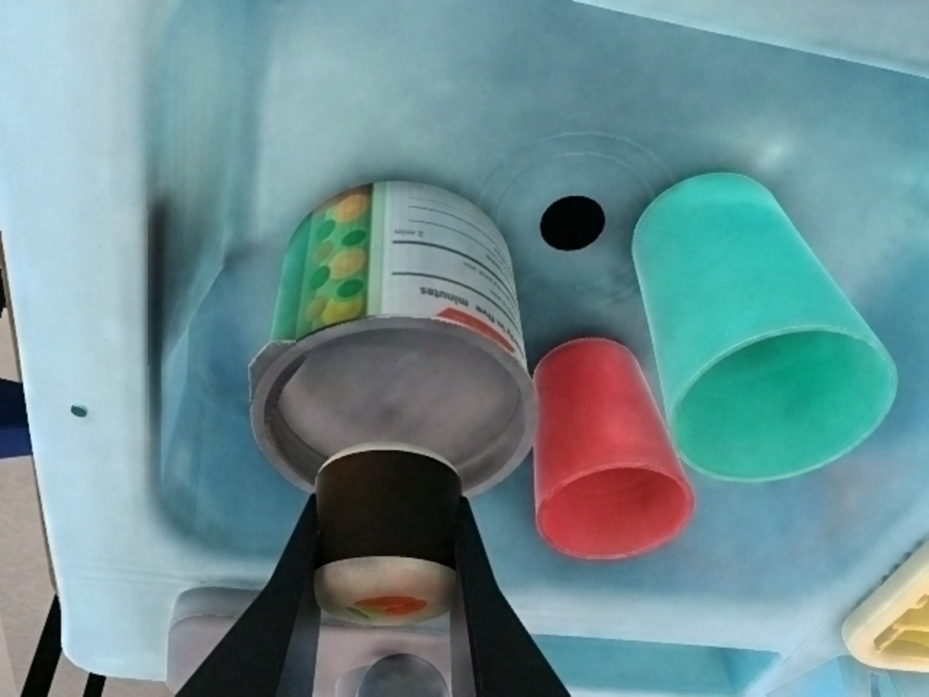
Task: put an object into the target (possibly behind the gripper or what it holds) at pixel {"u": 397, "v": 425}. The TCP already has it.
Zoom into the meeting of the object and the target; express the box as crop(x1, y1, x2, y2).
crop(120, 170, 570, 620)
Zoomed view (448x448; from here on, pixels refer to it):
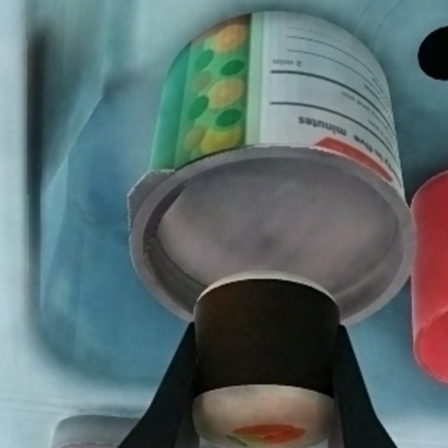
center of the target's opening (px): (275,254)
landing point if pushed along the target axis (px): (268,266)
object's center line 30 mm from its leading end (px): (265,426)
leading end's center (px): (267,296)
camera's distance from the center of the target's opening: 20.3 cm
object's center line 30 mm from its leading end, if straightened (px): (265,410)

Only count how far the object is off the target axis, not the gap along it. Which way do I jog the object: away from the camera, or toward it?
toward

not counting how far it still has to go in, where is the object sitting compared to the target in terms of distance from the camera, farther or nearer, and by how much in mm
farther, 4.5 mm

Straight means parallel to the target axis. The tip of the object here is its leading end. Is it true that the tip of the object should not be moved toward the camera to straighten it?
Yes

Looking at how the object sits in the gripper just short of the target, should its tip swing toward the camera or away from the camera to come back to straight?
Its tip should swing 15° away from the camera.
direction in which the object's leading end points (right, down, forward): [-0.03, -0.84, 0.54]
